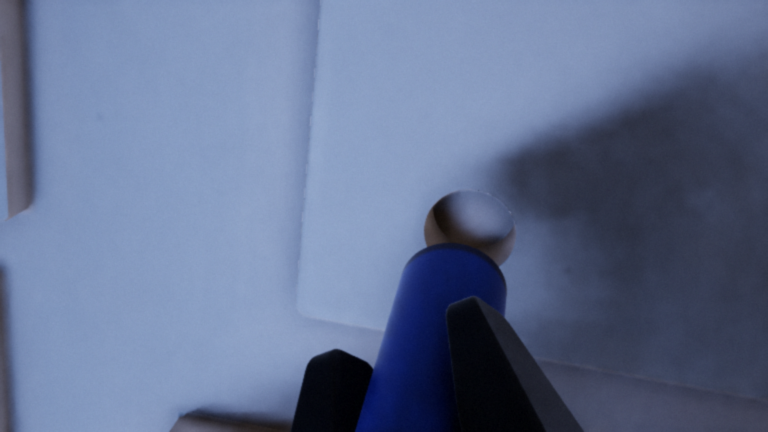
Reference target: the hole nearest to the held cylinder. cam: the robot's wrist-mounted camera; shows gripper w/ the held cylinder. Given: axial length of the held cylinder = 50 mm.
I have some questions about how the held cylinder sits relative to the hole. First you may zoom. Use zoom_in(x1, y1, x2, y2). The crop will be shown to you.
zoom_in(260, 42, 650, 432)
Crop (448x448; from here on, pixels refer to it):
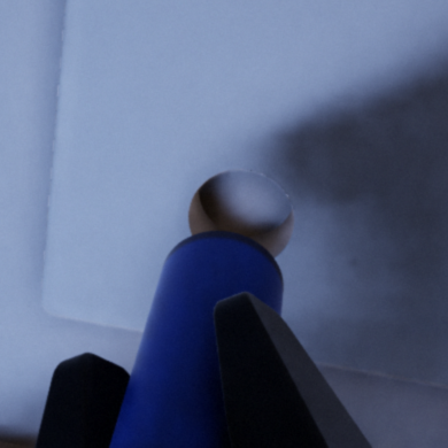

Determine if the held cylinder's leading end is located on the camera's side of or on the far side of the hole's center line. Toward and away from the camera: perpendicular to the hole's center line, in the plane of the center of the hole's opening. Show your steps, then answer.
Leading end at (222, 281), hole at (240, 219)
Gap along the axis ≈ 29.6 mm
Pushed straight in, it lands at (238, 204)
Its miss has a component of 14.5 px towards the camera
Scale that way ≈ 5.82 px/mm
Offset = 14.5 / 5.82 = 2.5 mm
Final answer: Camera's side

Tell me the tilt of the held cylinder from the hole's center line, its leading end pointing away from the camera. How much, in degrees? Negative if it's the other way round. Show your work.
If it were straight, the held cylinder would be seen about 25° from end-on
It's seen about 33° from end-on
Its back end leans 33 - 25 = 8° away from the camera, so its leading end points towards the camera
Final answer: -8

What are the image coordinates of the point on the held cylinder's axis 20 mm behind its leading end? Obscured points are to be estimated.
(203, 375)

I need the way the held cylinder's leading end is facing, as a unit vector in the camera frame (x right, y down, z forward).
[0.18, -0.47, 0.87]

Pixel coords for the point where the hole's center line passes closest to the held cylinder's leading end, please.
(224, 299)
